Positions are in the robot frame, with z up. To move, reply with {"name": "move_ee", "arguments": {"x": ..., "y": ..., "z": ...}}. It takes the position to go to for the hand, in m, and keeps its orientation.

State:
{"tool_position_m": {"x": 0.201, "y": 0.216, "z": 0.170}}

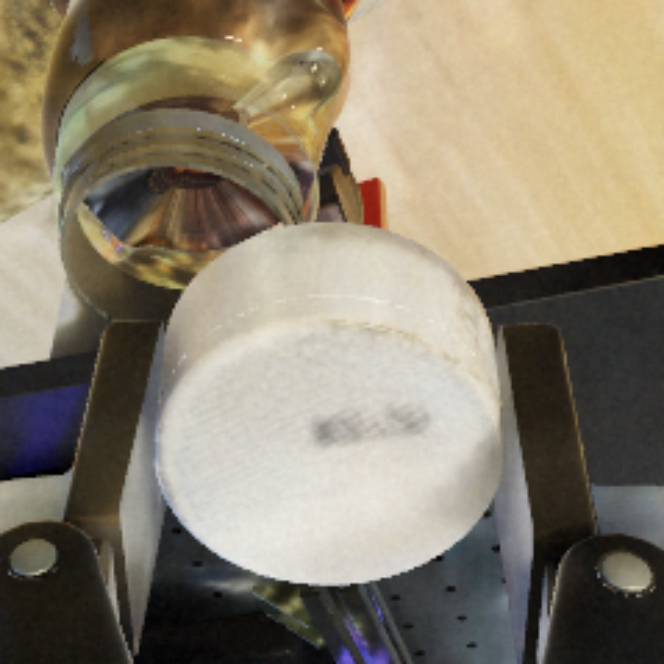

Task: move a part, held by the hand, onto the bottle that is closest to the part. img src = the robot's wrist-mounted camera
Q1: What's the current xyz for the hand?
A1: {"x": 0.201, "y": 0.216, "z": 0.170}
